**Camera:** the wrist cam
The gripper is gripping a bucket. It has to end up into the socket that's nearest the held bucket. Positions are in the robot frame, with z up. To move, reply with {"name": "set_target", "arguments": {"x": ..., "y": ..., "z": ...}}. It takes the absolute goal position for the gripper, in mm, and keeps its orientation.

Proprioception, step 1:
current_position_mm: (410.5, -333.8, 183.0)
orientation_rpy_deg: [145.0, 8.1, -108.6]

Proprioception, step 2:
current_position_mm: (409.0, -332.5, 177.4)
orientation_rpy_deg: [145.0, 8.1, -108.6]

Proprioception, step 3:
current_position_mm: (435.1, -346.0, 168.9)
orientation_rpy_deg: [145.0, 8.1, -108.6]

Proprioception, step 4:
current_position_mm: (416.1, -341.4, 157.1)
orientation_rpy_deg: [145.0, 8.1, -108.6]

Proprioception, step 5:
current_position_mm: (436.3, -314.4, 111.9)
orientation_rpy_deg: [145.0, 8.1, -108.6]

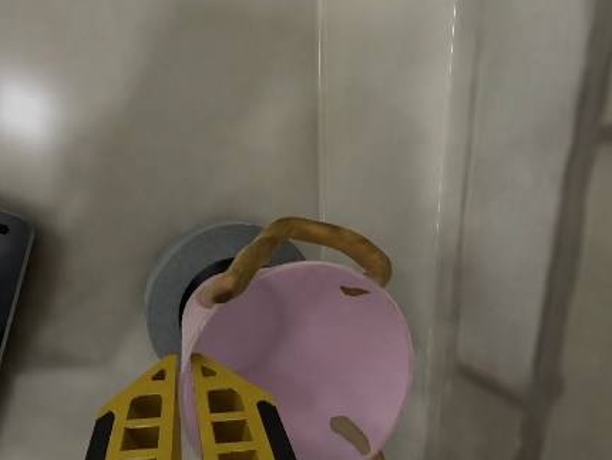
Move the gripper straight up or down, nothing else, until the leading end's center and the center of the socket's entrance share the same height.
{"name": "set_target", "arguments": {"x": 436.3, "y": -314.4, "z": 106.1}}
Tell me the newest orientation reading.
[145.0, 8.1, -108.6]
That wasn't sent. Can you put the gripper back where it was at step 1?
{"name": "set_target", "arguments": {"x": 410.5, "y": -333.8, "z": 183.0}}
